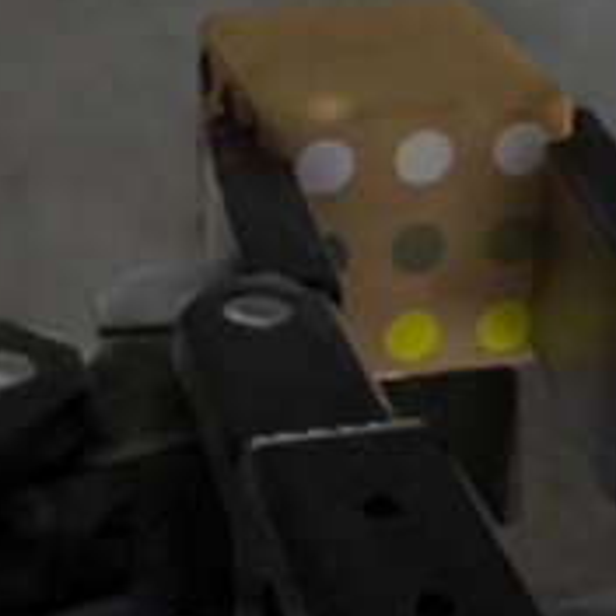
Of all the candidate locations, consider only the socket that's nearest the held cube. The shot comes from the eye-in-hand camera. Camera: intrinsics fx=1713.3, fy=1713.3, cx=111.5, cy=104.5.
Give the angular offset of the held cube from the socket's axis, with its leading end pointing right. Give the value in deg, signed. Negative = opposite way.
0
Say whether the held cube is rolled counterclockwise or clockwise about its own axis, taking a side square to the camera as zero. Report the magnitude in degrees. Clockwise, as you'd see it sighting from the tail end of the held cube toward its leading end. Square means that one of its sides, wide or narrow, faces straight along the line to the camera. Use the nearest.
Counterclockwise, 20°
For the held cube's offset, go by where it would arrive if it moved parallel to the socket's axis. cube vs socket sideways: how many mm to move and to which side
2 mm, right
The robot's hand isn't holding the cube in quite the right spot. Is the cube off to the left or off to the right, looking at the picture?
It's off to the left.
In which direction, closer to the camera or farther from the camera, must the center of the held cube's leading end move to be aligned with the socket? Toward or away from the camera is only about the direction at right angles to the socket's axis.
Farther
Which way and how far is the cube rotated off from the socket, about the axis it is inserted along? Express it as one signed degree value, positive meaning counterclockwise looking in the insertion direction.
+22°
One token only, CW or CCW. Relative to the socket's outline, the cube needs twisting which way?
CW
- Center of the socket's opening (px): [371, 426]
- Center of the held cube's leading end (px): [360, 308]
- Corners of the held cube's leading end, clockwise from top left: [193, 256], [444, 231], [549, 366], [261, 399]
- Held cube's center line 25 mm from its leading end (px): [372, 86]
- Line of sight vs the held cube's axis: 60°
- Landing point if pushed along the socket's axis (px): [354, 436]
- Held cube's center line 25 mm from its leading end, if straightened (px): [372, 84]
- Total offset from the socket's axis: 3 mm
